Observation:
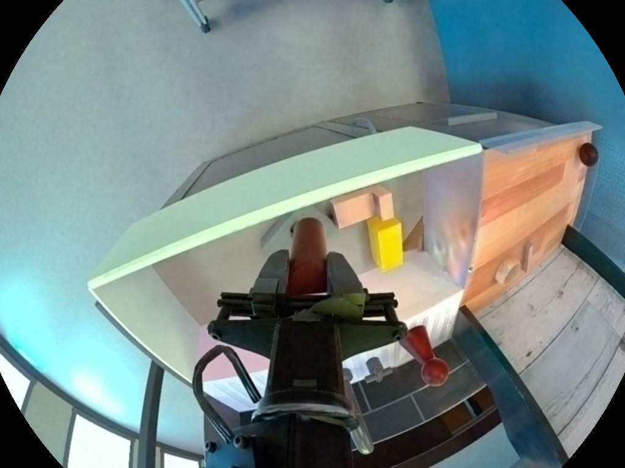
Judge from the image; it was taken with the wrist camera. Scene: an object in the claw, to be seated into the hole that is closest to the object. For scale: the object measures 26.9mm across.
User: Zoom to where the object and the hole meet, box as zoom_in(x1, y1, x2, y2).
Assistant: zoom_in(220, 130, 410, 320)
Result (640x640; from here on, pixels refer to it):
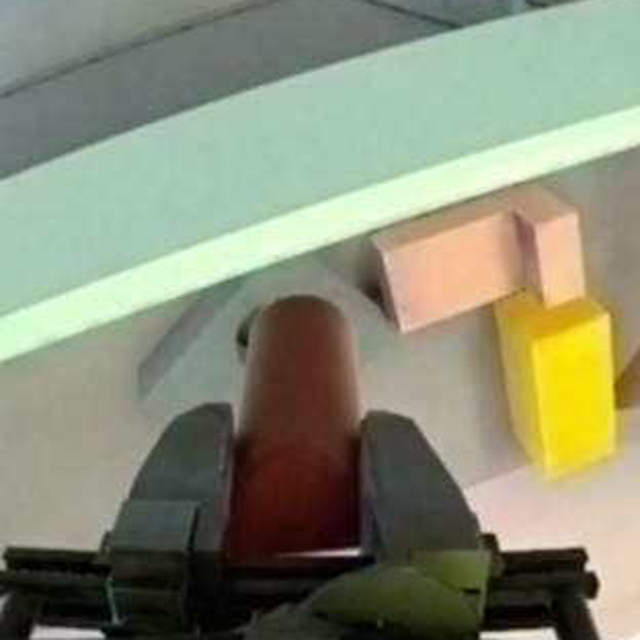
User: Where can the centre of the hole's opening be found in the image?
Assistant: (283, 340)
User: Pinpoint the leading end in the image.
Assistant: (302, 340)
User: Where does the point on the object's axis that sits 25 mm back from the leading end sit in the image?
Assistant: (300, 394)
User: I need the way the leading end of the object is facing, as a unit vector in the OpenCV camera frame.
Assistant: [0.00, -0.50, 0.87]
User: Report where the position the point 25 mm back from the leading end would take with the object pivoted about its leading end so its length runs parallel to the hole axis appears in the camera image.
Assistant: (325, 393)
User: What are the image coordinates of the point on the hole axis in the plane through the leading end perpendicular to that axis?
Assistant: (301, 384)
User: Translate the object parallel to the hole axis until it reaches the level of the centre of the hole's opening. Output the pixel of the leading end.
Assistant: (283, 299)
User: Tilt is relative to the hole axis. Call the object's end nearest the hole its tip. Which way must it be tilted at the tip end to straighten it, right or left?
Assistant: left
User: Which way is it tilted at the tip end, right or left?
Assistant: right
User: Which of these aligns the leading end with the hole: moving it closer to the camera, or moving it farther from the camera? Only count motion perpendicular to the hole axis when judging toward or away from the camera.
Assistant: farther
